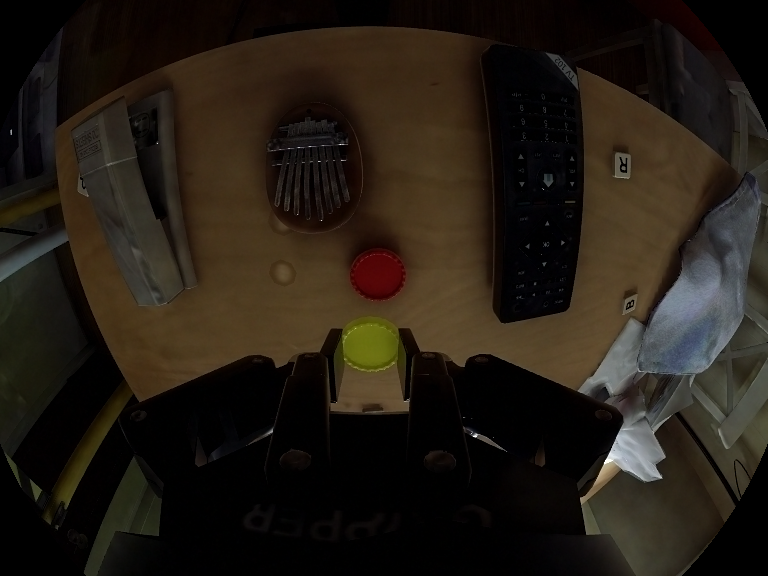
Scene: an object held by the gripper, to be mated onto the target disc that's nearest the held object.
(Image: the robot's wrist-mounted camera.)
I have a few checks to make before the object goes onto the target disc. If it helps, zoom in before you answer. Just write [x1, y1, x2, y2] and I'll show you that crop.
[280, 230, 440, 390]
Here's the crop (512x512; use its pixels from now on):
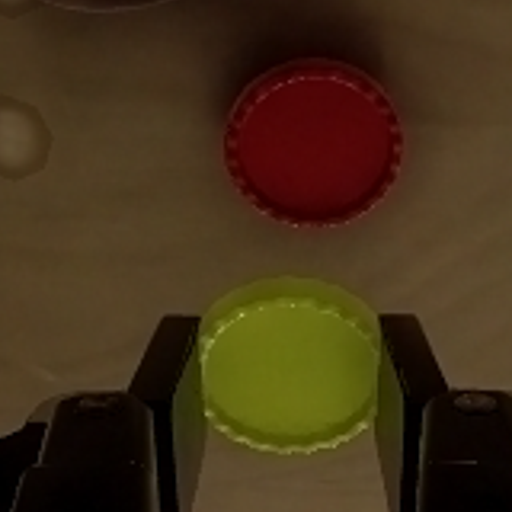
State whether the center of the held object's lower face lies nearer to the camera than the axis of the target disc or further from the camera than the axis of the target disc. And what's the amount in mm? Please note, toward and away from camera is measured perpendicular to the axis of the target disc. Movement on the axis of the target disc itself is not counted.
21 mm further
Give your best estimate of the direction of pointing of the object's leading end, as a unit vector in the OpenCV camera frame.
[-0.03, -0.46, 0.89]
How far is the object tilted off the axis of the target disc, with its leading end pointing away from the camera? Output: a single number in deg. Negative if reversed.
-1
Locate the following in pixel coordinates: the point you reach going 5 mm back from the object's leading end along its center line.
(290, 377)
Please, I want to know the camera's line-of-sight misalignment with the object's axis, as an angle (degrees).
38
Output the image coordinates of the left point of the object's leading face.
(191, 357)
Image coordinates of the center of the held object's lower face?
(290, 357)
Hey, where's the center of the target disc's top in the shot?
(314, 151)
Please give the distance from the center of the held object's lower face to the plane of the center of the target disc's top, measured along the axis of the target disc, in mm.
32
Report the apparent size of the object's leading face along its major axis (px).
198
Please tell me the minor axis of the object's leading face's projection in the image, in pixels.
154
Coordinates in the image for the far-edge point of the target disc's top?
(315, 229)
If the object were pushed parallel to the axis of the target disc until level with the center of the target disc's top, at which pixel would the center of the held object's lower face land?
(290, 253)
